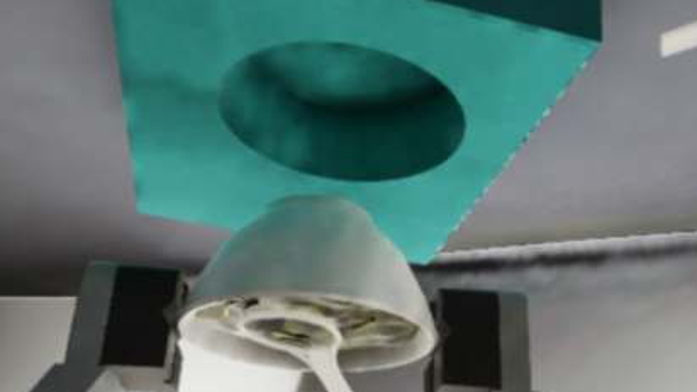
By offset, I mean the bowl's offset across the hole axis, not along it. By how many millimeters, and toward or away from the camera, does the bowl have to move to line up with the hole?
10.4 mm toward the camera.
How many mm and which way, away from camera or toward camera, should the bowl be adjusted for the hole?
10.4 mm toward the camera.
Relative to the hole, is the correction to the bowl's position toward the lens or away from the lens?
Toward the lens
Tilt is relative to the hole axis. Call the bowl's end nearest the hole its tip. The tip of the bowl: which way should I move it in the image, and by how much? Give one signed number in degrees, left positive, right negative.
-3°
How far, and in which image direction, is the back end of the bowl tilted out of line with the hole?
3° to the right
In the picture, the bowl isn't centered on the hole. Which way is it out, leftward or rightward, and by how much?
Leftward, 1.7 mm
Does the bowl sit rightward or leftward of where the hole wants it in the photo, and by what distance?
Leftward, 1.7 mm
